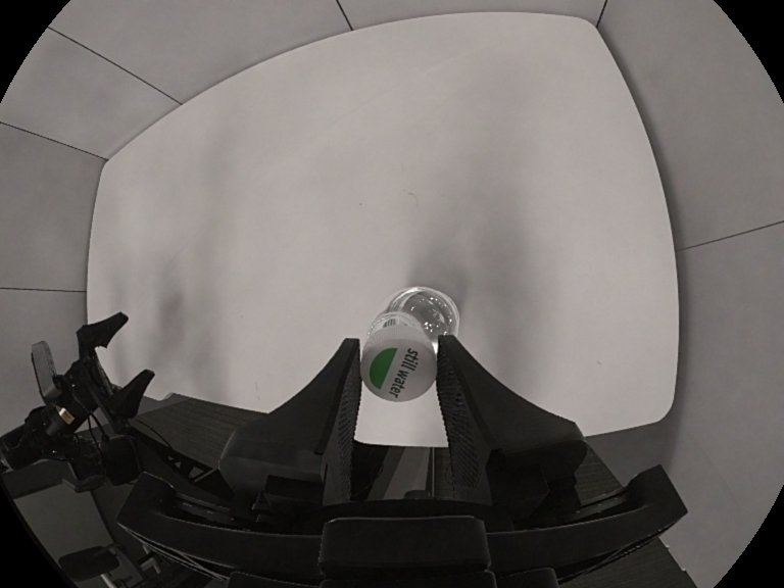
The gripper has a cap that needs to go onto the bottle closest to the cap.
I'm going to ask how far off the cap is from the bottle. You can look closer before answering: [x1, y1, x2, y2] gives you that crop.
[340, 290, 490, 440]
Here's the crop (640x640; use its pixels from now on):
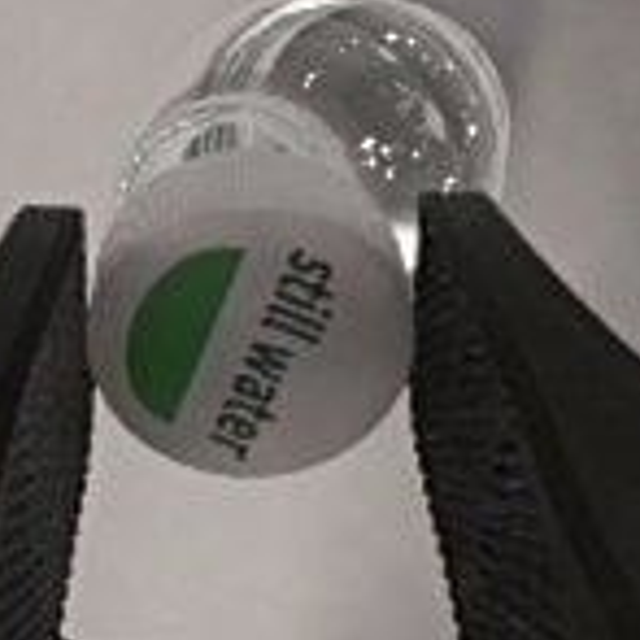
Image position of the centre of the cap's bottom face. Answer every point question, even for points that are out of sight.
(250, 289)
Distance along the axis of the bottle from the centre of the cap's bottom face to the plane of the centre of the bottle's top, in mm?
11 mm
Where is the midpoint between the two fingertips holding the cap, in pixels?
(249, 290)
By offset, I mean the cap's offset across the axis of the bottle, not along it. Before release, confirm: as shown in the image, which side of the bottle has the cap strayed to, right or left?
Right
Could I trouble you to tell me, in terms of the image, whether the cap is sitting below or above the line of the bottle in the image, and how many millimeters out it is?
Below, 5 mm
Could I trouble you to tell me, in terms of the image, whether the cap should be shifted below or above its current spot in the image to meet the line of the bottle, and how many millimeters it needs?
Above, 5 mm
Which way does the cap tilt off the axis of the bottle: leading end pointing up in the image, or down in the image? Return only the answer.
Up
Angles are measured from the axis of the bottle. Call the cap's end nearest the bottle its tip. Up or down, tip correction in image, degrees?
Down 19°
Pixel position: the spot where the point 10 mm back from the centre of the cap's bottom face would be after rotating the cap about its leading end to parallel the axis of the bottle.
(228, 308)
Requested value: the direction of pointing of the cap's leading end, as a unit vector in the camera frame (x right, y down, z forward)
[0.02, -0.31, 0.95]
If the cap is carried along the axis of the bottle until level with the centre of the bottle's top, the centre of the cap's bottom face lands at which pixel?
(271, 271)
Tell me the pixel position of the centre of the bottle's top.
(219, 221)
